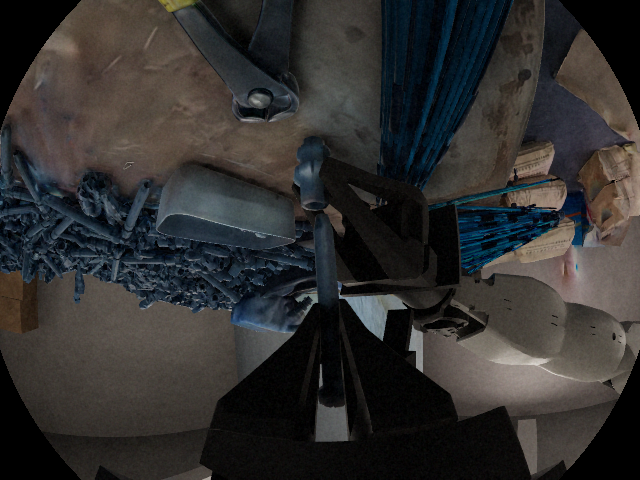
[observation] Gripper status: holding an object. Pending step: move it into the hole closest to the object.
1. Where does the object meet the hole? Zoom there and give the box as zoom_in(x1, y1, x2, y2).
zoom_in(280, 180, 400, 300)
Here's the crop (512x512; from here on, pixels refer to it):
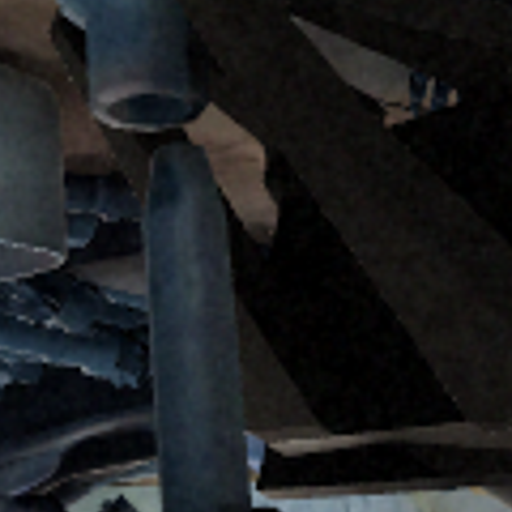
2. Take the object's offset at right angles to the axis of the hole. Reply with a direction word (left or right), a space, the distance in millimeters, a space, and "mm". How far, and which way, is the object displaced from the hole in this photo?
right 3.4 mm
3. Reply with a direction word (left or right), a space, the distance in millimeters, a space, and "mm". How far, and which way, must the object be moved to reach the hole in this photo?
left 3.4 mm
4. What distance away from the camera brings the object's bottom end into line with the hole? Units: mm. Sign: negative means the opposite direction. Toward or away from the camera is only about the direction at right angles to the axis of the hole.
-2.5
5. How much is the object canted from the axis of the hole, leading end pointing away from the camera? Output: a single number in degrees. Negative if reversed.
1
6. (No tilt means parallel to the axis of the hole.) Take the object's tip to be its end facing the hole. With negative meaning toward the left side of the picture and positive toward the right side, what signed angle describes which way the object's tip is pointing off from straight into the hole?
-2°
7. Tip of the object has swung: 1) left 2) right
1
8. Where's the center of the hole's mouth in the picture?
(149, 109)
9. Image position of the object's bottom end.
(178, 152)
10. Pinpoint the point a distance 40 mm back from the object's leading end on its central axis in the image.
(204, 473)
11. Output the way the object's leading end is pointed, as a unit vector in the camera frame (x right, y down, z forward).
[-0.07, -0.97, 0.25]
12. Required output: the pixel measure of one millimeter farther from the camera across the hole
3.0
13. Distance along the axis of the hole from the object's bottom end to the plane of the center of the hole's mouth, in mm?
5.0 mm
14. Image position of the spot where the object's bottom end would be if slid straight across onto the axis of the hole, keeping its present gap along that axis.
(151, 147)
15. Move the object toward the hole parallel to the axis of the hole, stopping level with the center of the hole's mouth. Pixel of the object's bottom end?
(176, 115)
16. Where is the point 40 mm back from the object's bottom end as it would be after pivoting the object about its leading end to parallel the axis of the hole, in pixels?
(194, 474)
